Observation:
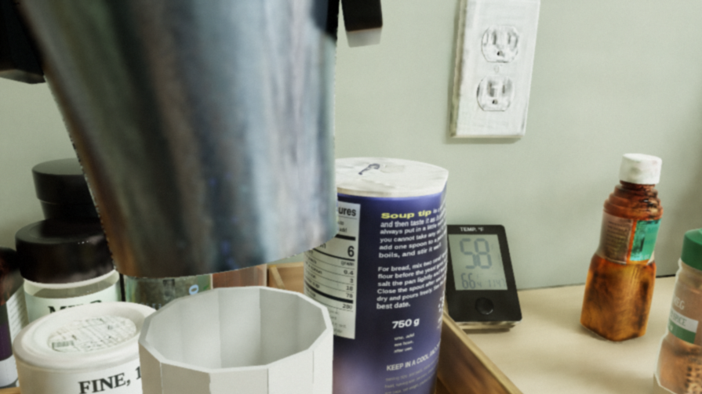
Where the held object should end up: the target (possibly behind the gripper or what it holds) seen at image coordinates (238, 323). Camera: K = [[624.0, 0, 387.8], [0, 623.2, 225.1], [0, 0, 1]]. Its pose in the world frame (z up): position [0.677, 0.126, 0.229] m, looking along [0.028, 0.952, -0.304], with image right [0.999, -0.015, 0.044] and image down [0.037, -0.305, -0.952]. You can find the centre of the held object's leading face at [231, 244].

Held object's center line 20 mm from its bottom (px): [214, 152]
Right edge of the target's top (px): [331, 316]
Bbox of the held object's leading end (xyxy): [114, 218, 339, 278]
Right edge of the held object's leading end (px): [338, 226]
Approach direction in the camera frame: [-0.04, 0.95, 0.30]
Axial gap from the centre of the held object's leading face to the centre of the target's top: 17.6 mm
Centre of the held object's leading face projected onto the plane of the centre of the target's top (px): [233, 317]
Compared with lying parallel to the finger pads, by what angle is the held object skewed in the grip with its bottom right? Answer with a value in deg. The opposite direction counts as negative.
0
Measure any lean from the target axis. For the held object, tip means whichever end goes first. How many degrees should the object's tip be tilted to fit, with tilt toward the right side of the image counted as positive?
-8°
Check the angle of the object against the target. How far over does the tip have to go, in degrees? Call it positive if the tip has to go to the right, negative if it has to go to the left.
-8°
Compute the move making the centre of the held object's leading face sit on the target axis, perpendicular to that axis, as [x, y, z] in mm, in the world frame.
[1.8, -2.6, 0.0]
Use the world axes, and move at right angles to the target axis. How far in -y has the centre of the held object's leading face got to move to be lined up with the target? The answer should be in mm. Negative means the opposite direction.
2.6
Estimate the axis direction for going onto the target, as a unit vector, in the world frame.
[0.00, 0.00, -1.00]
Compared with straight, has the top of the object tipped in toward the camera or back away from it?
It has tipped 7 degrees back away from the camera.
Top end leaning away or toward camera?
away
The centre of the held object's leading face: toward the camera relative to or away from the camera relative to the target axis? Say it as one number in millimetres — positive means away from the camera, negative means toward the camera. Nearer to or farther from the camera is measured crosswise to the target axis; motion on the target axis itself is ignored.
3.0
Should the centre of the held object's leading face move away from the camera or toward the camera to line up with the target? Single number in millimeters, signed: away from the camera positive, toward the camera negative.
-3.0
